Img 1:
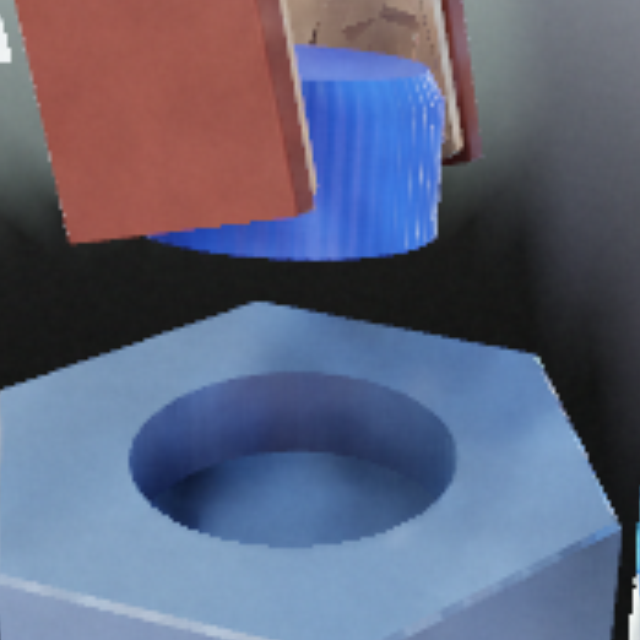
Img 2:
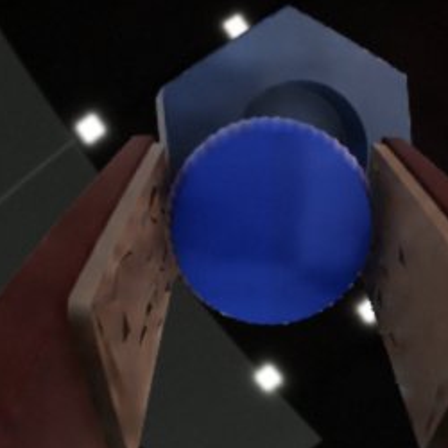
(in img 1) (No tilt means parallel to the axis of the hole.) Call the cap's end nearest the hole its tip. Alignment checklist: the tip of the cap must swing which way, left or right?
right
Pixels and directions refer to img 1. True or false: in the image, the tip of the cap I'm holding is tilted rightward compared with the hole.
False
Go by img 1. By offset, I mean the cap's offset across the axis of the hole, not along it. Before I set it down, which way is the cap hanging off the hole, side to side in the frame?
Left
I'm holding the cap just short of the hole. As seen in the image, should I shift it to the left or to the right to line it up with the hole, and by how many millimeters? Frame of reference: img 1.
To the right, 1.2 mm
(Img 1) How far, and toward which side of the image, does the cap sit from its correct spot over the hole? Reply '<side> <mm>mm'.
left 1.2mm
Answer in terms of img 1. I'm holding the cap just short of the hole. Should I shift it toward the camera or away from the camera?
I should shift it toward the camera.
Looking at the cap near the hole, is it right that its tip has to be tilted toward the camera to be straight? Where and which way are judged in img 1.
No
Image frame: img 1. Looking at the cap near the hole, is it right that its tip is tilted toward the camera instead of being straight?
Yes
